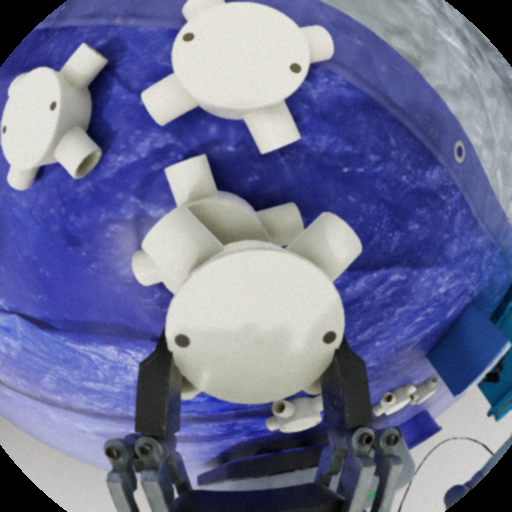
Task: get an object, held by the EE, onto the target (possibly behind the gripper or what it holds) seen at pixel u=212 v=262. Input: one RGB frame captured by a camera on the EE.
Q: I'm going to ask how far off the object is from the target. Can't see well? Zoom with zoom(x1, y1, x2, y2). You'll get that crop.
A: zoom(110, 170, 410, 470)
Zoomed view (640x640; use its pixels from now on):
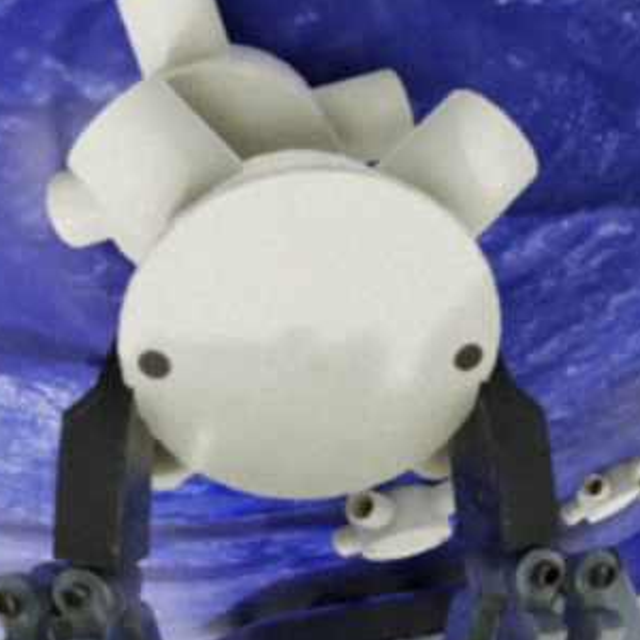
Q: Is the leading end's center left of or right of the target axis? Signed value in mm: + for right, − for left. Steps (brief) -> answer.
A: Leading end at x=299, y=287, target at x=218, y=196
Gap along the axis ≈ 19.3 mm
Pushed straight on, it lands at x=292, y=242
Its miss has a component of 72.7 px right
Scale that way ≈ 3.84 px/mm
Offset = 72.7 / 3.84 = 18.9 mm
So: 18.9
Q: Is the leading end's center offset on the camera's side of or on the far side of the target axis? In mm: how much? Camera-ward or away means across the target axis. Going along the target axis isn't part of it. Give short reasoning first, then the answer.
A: Leading end at x=299, y=287, target at x=218, y=196
Gap along the axis ≈ 19.3 mm
Pushed straight on, it lands at x=292, y=242
Its miss has a component of 48.4 px away from the camera
Scale that way ≈ 3.29 px/mm
Offset = 48.4 / 3.29 = 14.7 mm
So: Far side, 14.7 mm
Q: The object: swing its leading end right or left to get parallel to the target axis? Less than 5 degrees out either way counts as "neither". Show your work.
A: Leading end at x=299, y=287
30 mm back along its center line: x=313, y=350
If it were straight, that would be at x=315, y=387
The difference has a component of 3.0 px left
At about 5.51 px/mm, that's 3.0 / 5.51 = 0.5 mm
Its rear end leans asin(0.5 / 30) = 1° that way, so its leading end points right
So: neither
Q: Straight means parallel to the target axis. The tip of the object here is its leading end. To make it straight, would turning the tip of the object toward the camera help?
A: Yes
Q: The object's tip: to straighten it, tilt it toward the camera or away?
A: Toward, by 18°.
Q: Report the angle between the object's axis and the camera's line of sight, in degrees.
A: 22 degrees
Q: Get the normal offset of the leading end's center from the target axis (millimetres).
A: 23.9 mm
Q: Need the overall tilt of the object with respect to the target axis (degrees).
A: 18 degrees
